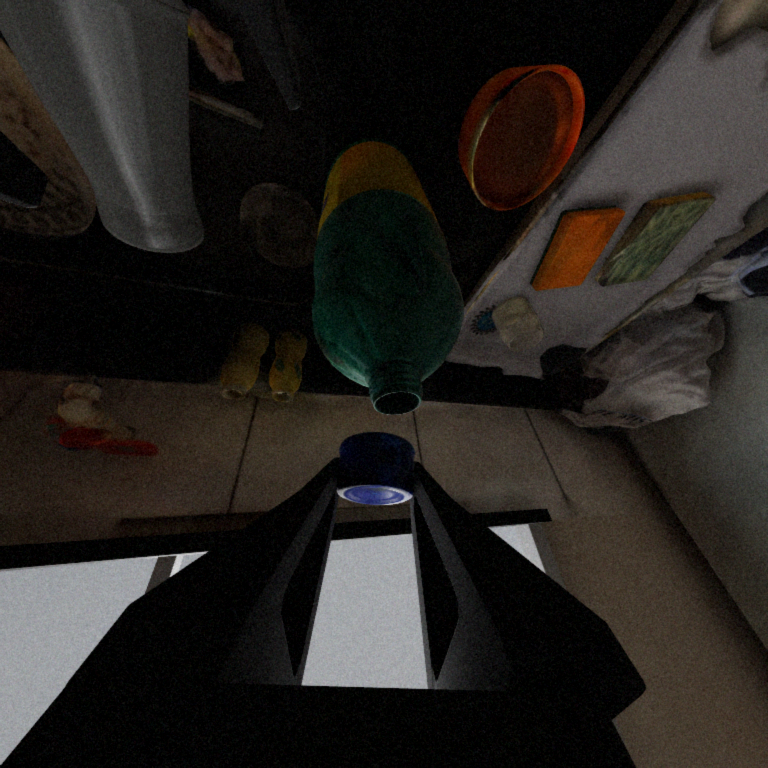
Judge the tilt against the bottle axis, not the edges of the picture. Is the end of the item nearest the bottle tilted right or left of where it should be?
right
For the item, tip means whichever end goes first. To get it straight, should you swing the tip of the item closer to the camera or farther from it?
closer
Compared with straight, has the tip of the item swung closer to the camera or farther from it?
farther
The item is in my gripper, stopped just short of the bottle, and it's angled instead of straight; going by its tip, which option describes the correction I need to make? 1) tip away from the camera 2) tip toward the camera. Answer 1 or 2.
2
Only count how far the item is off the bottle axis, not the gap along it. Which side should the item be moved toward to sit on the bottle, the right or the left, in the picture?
right
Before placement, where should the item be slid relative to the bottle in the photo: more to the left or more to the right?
It should be slid more to the right.
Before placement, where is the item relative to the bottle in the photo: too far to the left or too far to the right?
It's too far to the left.
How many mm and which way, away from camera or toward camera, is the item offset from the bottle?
7.7 mm toward the camera.
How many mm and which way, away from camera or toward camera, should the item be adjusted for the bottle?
7.7 mm away from the camera.
